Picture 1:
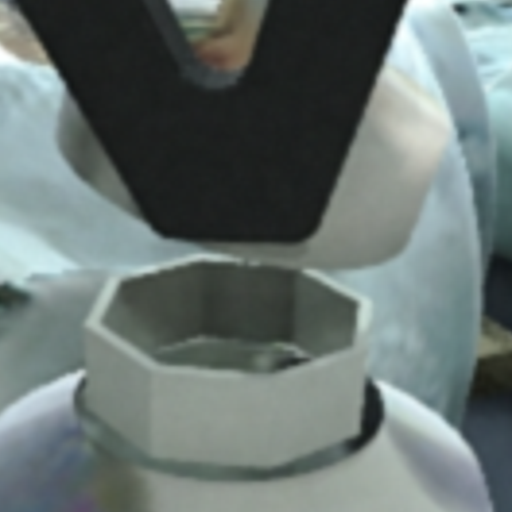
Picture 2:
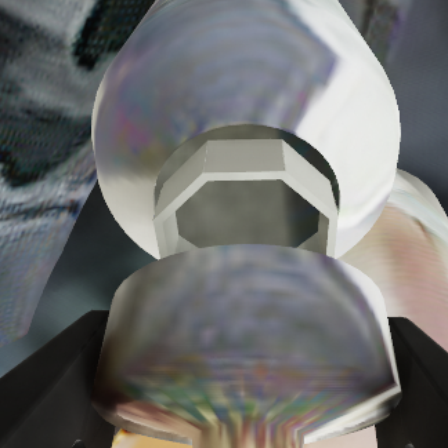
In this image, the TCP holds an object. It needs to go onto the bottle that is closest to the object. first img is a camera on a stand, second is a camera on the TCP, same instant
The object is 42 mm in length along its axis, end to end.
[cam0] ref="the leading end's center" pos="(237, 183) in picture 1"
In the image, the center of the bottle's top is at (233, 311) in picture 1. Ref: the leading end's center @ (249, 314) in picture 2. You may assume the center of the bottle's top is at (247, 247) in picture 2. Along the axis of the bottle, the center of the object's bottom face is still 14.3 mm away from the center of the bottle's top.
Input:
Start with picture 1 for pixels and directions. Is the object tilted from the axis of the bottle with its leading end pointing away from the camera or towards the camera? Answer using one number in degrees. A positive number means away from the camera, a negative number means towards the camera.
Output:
2
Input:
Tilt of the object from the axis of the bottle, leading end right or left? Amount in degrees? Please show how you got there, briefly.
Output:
Leading end at (237, 183)
10 mm back along its center line: (264, 93)
If it were straight, that would be at (239, 87)
The difference has a component of 25.2 px right
At about 10.24 px/mm, that's 25.2 / 10.24 = 2.5 mm
Its rear end leans asin(2.5 / 10) = 14° that way, so its leading end points left
Answer: 14 degrees left
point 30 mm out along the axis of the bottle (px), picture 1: (239, 30)
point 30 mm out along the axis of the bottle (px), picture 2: (243, 422)
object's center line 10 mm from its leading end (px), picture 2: (248, 387)
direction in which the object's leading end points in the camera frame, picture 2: [-0.02, -0.76, 0.65]
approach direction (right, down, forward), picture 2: [-0.03, -0.58, 0.82]
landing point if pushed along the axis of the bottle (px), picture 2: (250, 247)
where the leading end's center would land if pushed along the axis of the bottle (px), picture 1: (234, 309)
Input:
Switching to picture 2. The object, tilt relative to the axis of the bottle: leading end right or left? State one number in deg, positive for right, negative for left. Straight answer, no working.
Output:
0
